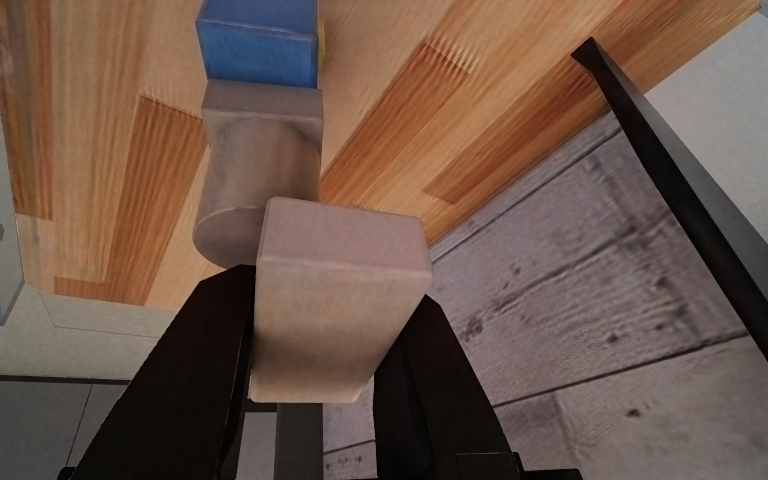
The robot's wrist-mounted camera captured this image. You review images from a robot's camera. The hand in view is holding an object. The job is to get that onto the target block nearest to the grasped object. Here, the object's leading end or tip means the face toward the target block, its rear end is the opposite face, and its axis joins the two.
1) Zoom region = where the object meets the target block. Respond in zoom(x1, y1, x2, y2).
zoom(80, 100, 460, 480)
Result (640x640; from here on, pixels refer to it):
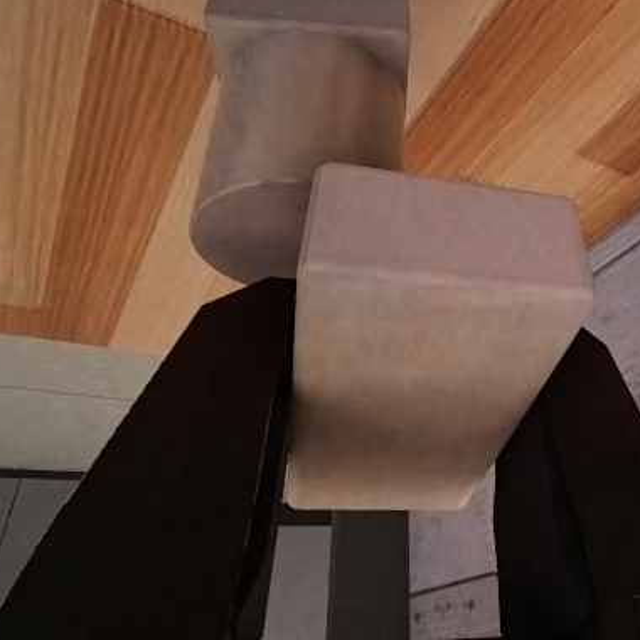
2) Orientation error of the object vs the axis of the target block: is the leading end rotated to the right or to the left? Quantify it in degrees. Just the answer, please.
Right, 3 degrees
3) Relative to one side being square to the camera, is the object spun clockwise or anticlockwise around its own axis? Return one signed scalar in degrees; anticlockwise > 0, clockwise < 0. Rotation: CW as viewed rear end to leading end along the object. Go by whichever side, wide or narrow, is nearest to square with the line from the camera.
-8
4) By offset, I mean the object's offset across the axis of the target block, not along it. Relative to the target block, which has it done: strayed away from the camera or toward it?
away
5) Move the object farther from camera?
No
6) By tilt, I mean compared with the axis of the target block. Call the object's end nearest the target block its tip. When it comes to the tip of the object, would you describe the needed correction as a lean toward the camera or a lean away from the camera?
Toward
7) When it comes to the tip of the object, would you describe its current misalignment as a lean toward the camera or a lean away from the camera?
Away
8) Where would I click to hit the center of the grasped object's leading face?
(411, 327)
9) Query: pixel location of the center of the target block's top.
(302, 246)
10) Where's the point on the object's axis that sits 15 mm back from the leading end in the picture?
(408, 427)
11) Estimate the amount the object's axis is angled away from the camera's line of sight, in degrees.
57 degrees
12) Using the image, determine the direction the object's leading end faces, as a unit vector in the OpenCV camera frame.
[-0.08, -0.75, 0.66]
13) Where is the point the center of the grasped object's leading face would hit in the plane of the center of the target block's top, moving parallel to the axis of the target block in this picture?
(410, 264)
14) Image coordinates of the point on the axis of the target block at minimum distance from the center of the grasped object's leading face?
(296, 314)
